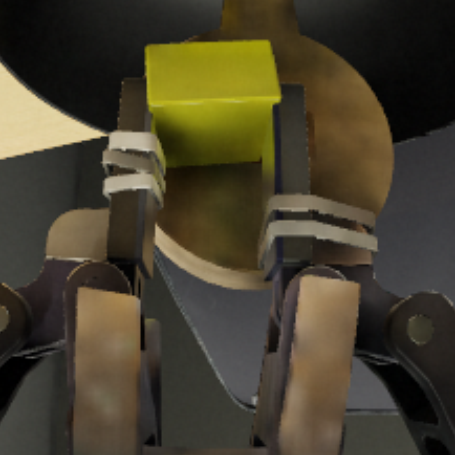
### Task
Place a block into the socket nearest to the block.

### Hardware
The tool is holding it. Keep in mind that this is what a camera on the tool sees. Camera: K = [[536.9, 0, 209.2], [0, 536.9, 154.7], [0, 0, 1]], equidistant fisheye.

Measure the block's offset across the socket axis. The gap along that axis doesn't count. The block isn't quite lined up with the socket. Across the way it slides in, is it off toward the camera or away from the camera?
toward

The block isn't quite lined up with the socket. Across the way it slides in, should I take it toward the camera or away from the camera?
away

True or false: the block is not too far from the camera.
True

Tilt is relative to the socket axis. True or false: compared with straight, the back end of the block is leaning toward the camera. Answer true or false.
false

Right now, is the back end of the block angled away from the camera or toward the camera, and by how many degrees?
Away from the camera, 2 degrees

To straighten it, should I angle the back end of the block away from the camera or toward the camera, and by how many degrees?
Toward the camera, 2 degrees

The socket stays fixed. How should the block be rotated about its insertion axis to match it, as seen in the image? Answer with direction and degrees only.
clockwise 7 degrees

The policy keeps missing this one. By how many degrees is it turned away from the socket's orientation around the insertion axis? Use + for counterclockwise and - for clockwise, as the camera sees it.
7°

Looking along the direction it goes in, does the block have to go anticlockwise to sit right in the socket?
No

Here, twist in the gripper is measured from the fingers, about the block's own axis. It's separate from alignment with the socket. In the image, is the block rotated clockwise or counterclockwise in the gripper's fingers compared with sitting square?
counterclockwise

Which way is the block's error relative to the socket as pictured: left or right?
Left

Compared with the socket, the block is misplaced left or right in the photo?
Left

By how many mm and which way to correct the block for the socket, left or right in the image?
14.5 mm right
